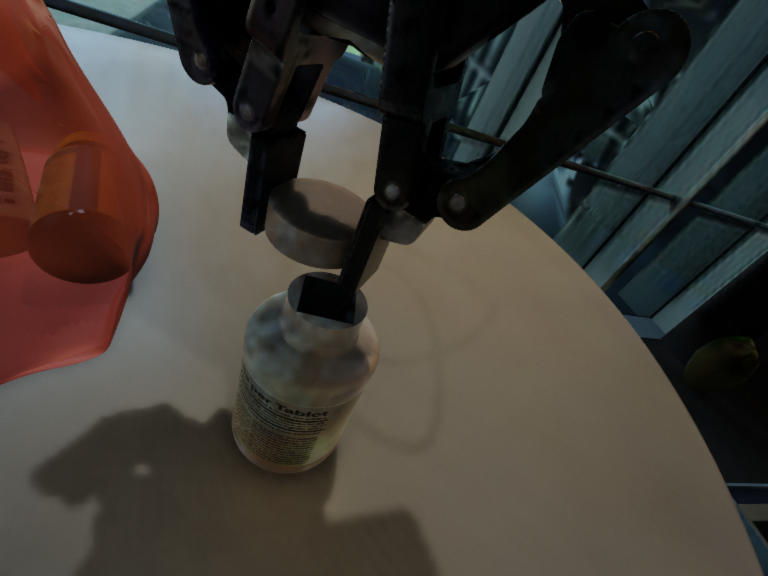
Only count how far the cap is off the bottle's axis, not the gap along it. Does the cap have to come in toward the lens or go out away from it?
in
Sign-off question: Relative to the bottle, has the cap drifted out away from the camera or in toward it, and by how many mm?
Out away from the camera, 17 mm
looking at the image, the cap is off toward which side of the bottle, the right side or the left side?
the left side
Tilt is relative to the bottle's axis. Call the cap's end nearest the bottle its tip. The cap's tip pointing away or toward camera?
away
